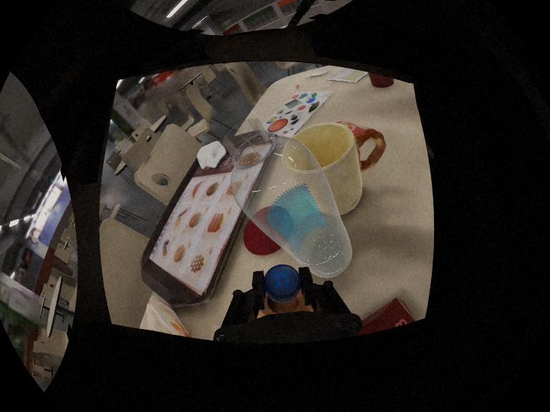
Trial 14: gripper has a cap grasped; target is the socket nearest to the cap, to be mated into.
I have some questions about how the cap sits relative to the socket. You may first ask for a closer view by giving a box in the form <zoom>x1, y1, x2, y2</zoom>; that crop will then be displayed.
<zoom>230, 260, 330, 360</zoom>
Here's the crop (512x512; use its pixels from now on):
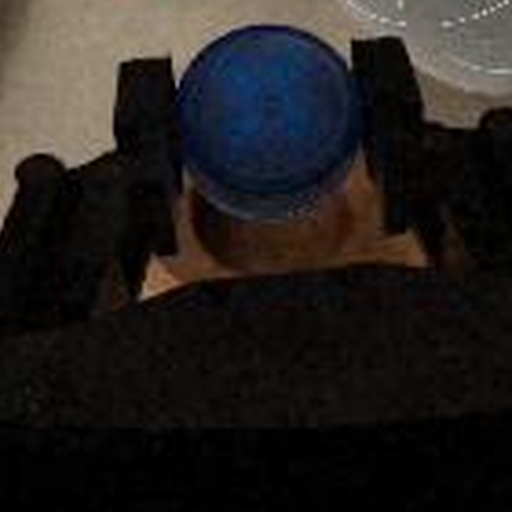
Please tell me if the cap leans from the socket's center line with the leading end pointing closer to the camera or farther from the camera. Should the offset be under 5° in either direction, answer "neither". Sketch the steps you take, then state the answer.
If it were straight, the cap would be seen about 27° from end-on
It's seen about 20° from end-on
Its tail end leans 27 - 20 = 7° closer to the camera, so its leading end points farther from the camera
So: farther
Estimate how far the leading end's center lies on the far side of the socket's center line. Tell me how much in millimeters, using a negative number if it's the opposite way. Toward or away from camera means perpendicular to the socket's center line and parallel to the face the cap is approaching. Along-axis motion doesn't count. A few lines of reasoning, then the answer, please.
Leading end at (269, 138), socket at (272, 204)
Gap along the axis ≈ 25.1 mm
Pushed straight in, it lands at (270, 195)
Its miss has a component of 9.6 px farther from the camera
Scale that way ≈ 4.54 px/mm
Offset = 9.6 / 4.54 = 2.1 mm
So: +2.1
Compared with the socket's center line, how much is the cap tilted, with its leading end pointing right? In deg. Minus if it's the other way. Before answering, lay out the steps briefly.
Leading end at (269, 138)
10 mm back along its center line: (268, 118)
If it were straight, that would be at (268, 111)
The difference has a component of 0.3 px left
At about 5.96 px/mm, that's 0.3 / 5.96 = 0.1 mm
Its tail end leans asin(0.1 / 10) = 1° that way, so its leading end points right
So: +1
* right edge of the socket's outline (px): (355, 200)
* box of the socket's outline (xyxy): [188, 132, 355, 280]
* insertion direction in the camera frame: [0.04, 0.76, 0.65]
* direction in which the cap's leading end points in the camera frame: [0.05, 0.68, 0.74]
